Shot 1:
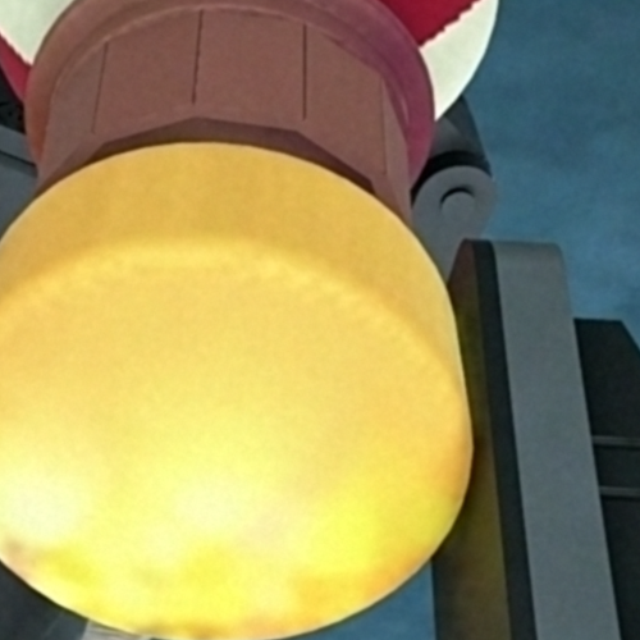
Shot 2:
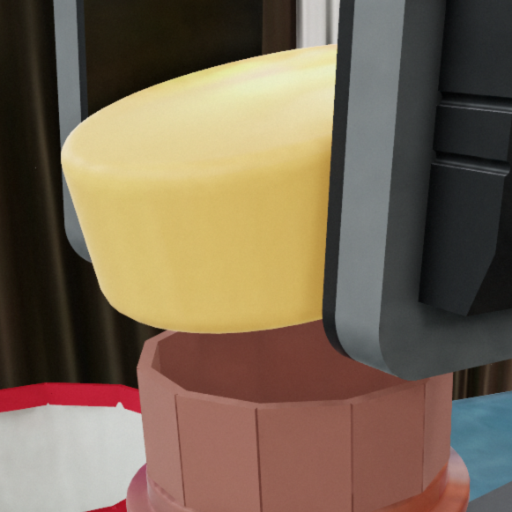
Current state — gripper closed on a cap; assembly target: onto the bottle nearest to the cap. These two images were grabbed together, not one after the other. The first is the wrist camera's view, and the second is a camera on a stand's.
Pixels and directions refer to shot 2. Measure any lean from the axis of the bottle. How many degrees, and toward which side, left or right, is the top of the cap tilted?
10 degrees, left

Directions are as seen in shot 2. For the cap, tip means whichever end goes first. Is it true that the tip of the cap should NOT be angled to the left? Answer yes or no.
no

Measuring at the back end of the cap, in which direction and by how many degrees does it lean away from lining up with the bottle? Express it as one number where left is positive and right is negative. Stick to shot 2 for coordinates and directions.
+10°

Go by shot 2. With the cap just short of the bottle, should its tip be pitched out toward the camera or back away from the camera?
Out toward the camera

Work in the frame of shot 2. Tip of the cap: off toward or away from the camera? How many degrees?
Away, 7°

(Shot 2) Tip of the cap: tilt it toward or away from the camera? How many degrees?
Toward, 7°

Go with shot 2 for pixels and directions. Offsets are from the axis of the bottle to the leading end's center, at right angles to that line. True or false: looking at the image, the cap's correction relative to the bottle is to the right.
True

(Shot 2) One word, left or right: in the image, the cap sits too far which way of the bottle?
left

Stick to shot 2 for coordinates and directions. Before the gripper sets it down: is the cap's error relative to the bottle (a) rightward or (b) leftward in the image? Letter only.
b
